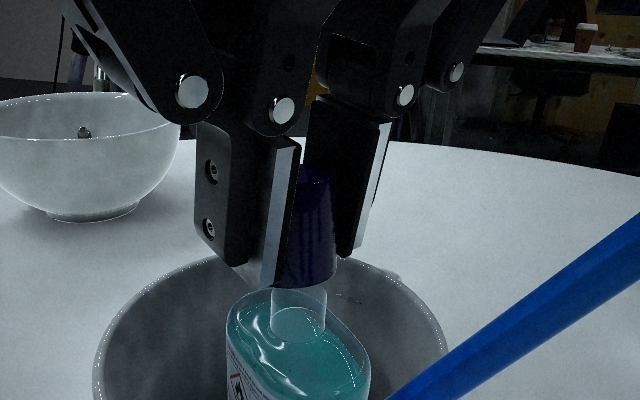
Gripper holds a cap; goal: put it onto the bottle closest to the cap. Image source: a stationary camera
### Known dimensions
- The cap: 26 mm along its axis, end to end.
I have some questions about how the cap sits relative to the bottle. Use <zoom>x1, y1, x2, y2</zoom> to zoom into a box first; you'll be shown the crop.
<zoom>190, 180, 410, 400</zoom>
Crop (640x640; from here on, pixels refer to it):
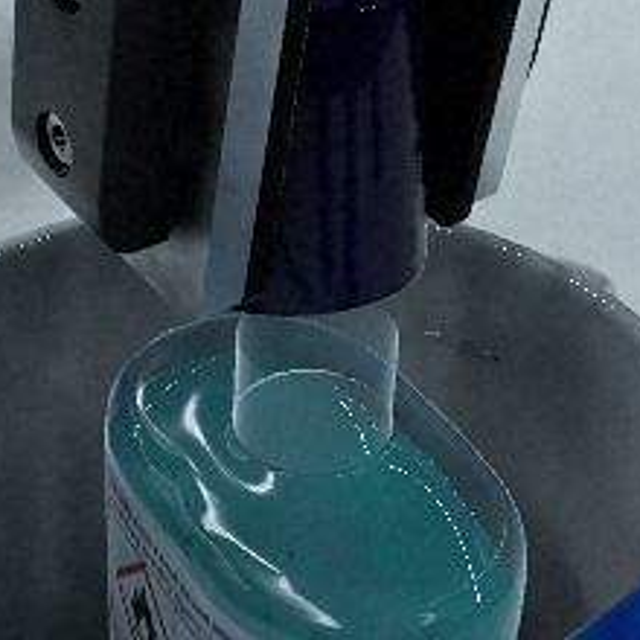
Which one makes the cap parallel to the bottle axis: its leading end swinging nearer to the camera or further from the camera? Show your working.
If it were straight, the cap would be seen about 58° from end-on
It's seen about 65° from end-on
Its rear end leans 65 - 58 = 7° further from the camera, so its leading end points nearer to the camera
Answer: further
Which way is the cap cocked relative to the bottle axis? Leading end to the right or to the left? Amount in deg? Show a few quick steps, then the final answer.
Leading end at [304, 260]
10 mm back along its center line: [298, 158]
If it were straight, that would be at [308, 164]
The difference has a component of 10.4 px to the left
At about 11.31 px/mm, that's 10.4 / 11.31 = 0.9 mm
Its rear end leans asin(0.9 / 10) = 5° that way, so its leading end points to the right
Answer: 5° right
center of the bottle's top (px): [316, 419]
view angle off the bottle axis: 51°
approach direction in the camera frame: [-0.06, 0.91, 0.40]
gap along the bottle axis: 17.1 mm
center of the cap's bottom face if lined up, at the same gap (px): [324, 266]
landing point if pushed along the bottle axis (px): [297, 412]
